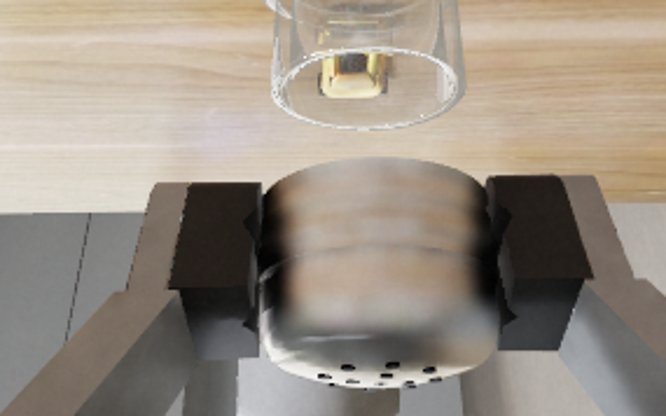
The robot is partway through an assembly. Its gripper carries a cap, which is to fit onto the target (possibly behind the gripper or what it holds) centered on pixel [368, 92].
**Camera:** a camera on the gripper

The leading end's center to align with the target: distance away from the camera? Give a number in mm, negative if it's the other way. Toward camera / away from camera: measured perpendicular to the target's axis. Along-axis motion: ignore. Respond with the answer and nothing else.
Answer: -4
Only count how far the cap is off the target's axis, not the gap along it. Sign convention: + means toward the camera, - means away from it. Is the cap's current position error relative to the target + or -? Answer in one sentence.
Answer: The error is -.
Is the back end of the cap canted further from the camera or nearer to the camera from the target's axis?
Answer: nearer
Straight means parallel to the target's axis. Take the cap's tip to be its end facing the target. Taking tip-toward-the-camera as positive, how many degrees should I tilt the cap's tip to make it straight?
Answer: 5 degrees
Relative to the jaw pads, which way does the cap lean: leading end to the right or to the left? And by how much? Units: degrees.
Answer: 1° right
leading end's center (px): [374, 207]
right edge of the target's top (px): [467, 88]
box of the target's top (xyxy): [271, 41, 466, 131]
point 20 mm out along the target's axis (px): [374, 223]
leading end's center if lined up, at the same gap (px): [373, 199]
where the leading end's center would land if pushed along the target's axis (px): [370, 103]
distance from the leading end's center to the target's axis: 4 mm
